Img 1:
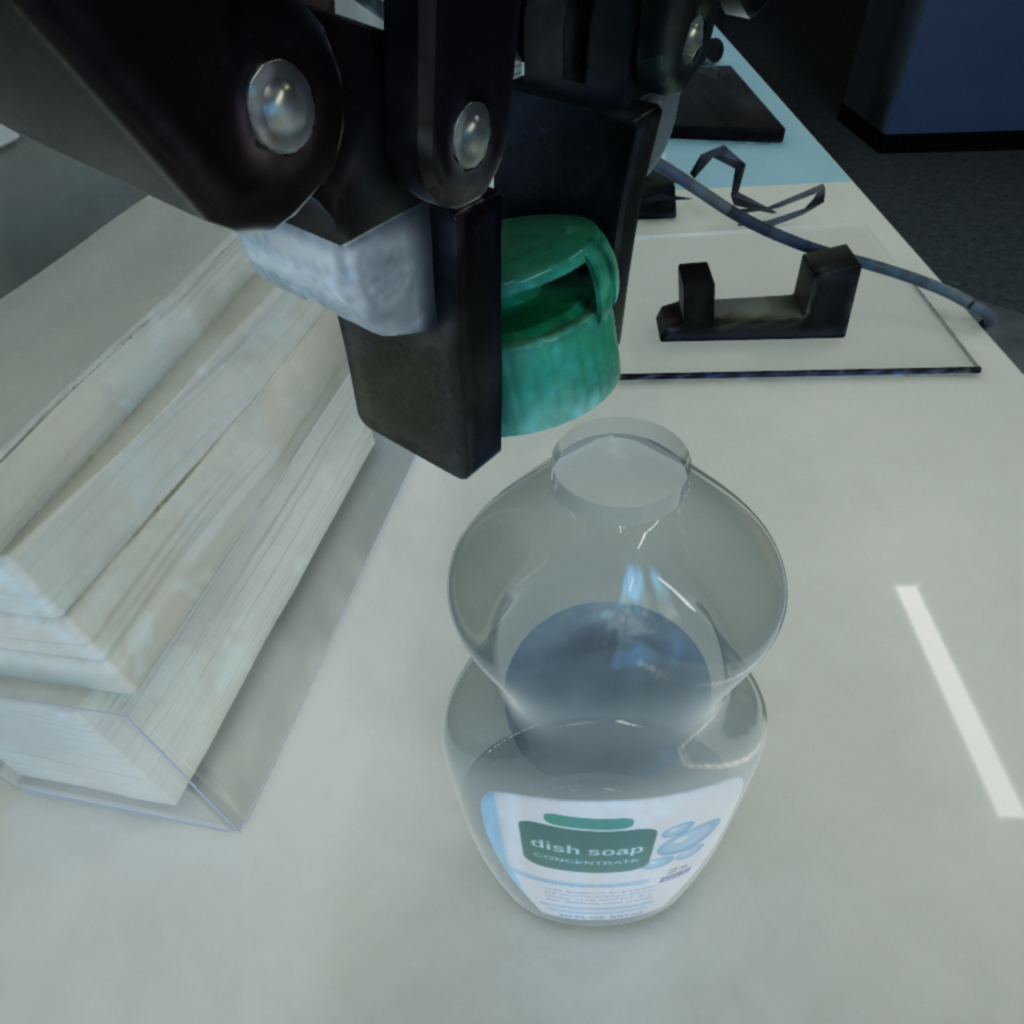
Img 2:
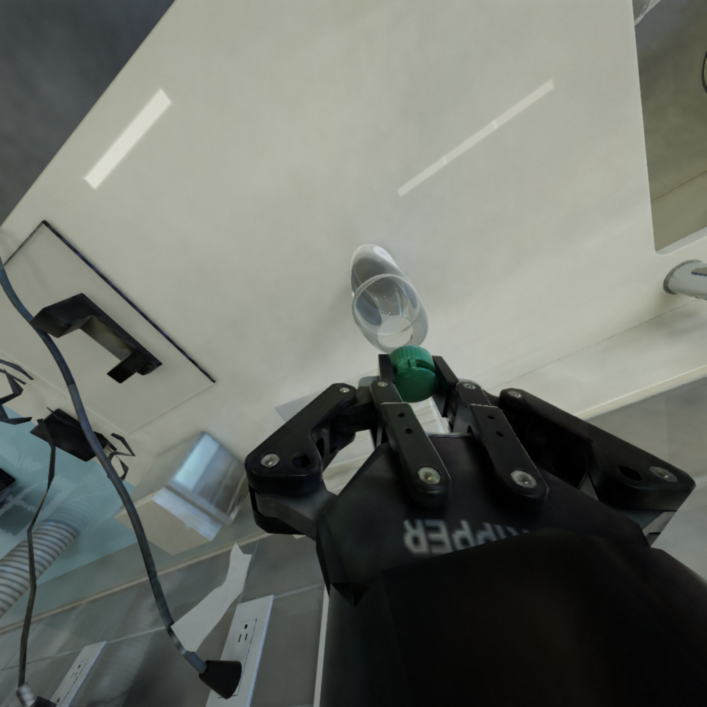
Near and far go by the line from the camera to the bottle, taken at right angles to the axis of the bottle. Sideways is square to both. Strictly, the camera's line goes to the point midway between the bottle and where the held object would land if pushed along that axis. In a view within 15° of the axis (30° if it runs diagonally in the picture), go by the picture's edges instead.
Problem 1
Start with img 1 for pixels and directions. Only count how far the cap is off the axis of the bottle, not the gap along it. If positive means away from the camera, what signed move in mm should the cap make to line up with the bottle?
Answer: -1 mm
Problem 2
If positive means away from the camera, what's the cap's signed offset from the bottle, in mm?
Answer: +1 mm
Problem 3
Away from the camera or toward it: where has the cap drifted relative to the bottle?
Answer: Away from it
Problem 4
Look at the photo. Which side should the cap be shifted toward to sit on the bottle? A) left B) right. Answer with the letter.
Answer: B
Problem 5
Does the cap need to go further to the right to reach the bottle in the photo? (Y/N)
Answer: Y
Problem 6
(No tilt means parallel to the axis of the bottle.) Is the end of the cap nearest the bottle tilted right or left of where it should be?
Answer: right
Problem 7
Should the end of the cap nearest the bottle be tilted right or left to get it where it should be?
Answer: left
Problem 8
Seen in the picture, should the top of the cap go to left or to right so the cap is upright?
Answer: right
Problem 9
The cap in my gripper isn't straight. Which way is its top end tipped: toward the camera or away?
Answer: Away from the camera.
